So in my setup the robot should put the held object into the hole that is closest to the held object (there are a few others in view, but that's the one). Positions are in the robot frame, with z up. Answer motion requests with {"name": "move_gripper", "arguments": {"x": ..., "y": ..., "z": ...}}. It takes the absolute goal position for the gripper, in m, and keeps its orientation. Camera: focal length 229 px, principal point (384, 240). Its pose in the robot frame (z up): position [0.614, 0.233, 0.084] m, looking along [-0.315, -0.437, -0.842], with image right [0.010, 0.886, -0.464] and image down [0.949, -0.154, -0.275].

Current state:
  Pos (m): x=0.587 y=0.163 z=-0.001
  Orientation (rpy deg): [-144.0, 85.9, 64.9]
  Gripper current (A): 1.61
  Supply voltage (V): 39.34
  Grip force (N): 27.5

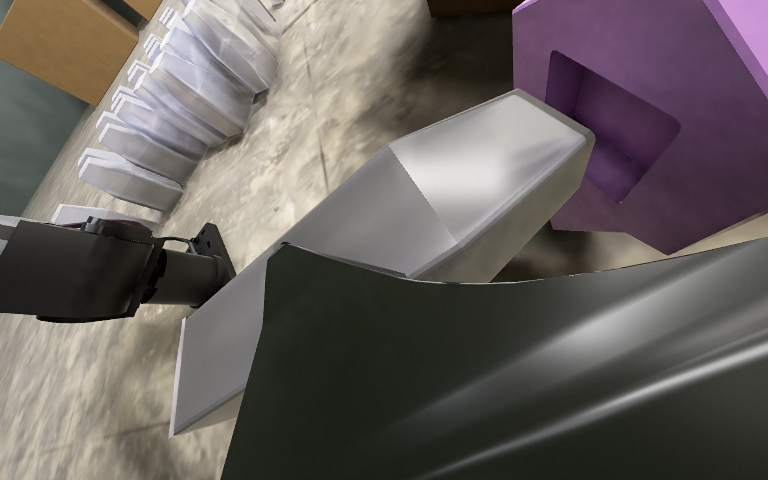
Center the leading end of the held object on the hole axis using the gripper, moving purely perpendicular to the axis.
{"name": "move_gripper", "arguments": {"x": 0.591, "y": 0.165, "z": -0.003}}

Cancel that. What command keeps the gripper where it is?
{"name": "move_gripper", "arguments": {"x": 0.587, "y": 0.163, "z": -0.001}}
